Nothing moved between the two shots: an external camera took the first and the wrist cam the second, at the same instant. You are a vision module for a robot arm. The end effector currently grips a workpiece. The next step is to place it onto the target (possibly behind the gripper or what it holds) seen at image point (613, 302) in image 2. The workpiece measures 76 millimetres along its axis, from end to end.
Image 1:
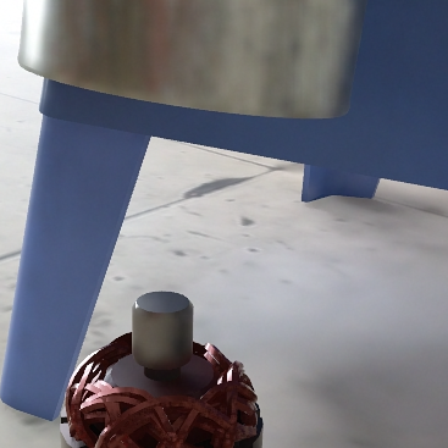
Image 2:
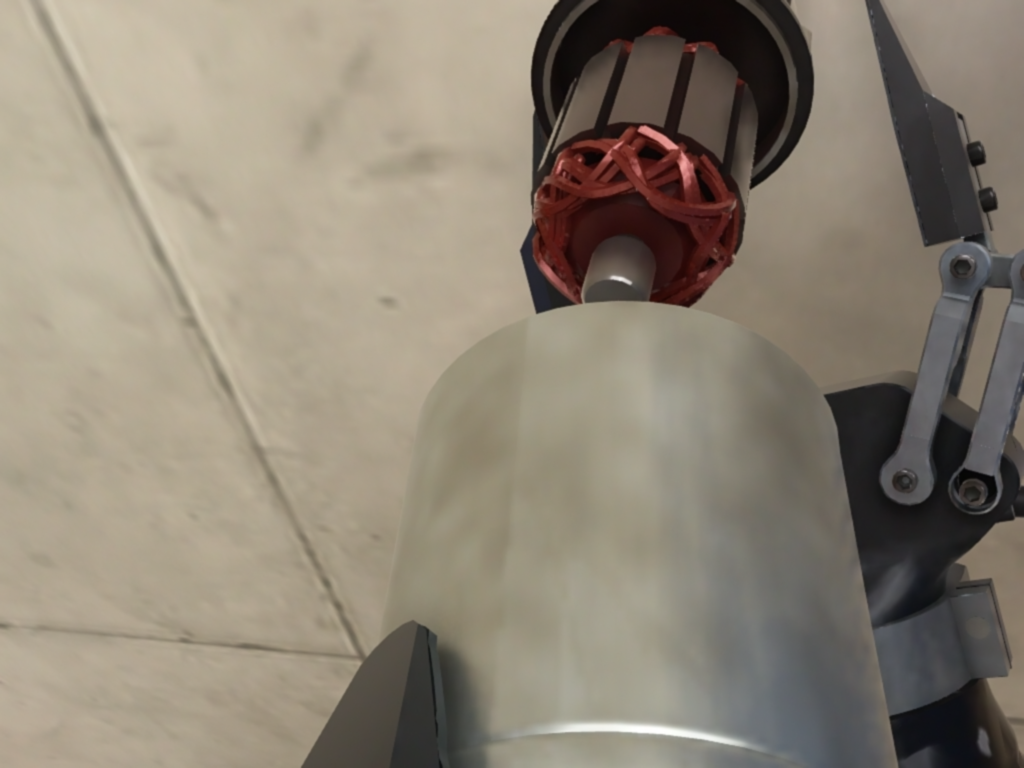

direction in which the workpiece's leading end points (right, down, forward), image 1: [-0.15, 0.94, 0.30]
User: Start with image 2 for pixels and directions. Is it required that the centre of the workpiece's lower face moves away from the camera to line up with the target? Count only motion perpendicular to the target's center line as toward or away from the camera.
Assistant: yes
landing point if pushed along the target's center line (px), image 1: x=182, y=286
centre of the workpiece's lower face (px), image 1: x=185, y=85
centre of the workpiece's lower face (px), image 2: x=622, y=462
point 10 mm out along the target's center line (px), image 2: x=604, y=341
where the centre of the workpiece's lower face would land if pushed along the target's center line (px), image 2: x=659, y=290
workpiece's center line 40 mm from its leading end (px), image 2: x=621, y=718
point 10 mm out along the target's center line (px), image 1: x=163, y=252
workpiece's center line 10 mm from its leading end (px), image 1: x=193, y=28
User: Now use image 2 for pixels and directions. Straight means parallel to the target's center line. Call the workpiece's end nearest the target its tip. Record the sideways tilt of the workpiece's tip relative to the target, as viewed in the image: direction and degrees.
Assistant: Left, 9°
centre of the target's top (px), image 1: x=163, y=301
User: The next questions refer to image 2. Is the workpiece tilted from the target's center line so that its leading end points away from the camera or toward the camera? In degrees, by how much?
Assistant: away, 2°
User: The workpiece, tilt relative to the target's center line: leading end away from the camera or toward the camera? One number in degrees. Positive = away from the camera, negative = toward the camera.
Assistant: 2
